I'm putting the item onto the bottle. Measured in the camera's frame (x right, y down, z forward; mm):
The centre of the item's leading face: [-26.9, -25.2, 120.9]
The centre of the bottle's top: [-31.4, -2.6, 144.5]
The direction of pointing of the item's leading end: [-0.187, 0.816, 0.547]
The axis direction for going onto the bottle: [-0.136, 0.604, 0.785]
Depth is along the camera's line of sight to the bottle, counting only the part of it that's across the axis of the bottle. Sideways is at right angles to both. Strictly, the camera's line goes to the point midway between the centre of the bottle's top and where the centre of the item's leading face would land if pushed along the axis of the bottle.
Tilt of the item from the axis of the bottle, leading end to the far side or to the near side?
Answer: Near side
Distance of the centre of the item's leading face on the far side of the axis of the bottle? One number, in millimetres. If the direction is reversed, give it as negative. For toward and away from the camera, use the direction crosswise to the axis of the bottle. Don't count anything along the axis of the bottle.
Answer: 3.4
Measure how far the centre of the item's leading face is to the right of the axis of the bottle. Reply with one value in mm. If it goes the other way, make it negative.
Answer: 0.6
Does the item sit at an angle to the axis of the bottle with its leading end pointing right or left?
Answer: Left
